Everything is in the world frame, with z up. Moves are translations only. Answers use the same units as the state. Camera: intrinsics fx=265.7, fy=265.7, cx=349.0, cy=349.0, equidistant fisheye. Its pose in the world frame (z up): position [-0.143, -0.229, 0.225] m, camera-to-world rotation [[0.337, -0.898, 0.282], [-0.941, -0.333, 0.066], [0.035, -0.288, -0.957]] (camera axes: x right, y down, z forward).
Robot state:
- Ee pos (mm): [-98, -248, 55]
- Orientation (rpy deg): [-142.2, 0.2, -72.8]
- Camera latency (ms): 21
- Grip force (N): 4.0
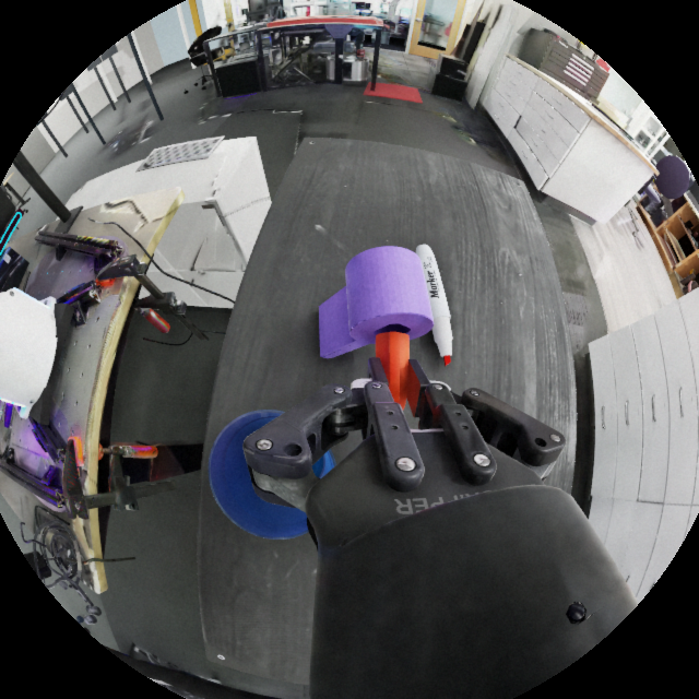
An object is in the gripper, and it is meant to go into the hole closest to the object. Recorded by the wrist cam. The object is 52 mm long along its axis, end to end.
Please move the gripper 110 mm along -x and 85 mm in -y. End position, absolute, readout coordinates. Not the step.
[-208, -333, 55]
